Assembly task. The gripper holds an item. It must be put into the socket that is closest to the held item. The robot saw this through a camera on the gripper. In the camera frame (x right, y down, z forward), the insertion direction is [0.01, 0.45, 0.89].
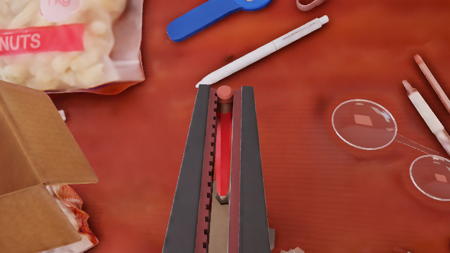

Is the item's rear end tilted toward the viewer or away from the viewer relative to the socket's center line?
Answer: Away
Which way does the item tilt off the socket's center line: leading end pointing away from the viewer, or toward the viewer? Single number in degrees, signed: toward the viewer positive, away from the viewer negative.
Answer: 3
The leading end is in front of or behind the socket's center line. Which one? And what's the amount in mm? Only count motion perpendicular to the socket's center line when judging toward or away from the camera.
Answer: 4 mm in front
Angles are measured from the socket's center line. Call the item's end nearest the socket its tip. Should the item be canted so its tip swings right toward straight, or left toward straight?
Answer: Right
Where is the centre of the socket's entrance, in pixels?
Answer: (224, 196)
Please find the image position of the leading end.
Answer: (222, 199)
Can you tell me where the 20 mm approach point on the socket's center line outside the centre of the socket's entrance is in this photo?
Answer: (224, 187)
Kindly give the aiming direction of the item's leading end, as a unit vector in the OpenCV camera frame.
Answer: [-0.01, 0.49, 0.87]
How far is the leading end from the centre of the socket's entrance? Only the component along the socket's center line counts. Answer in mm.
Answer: Unclear from this far: about 0 to 17 mm. A closer look would help.
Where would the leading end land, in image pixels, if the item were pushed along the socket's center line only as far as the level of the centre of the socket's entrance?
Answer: (222, 201)
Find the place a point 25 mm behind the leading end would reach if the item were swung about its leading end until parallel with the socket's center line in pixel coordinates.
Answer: (221, 188)
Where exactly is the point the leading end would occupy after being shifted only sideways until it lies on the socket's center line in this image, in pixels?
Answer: (224, 194)
